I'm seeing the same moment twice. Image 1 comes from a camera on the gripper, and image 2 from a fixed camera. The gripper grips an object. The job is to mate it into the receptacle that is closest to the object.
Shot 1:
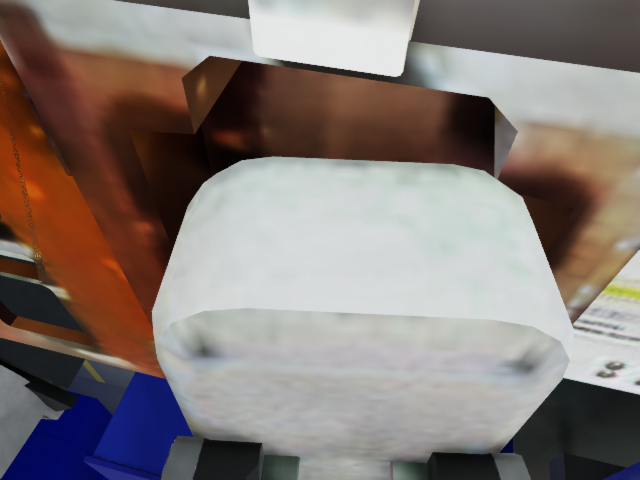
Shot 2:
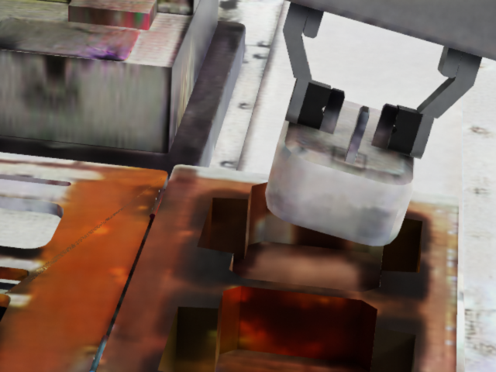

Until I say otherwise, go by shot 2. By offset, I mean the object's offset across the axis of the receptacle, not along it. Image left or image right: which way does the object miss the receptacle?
Image right

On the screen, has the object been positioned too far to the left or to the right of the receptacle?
It has been positioned too far to the right.

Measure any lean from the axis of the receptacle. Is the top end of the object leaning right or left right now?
Right

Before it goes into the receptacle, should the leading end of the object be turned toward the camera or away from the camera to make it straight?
away

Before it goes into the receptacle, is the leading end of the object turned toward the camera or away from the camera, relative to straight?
toward
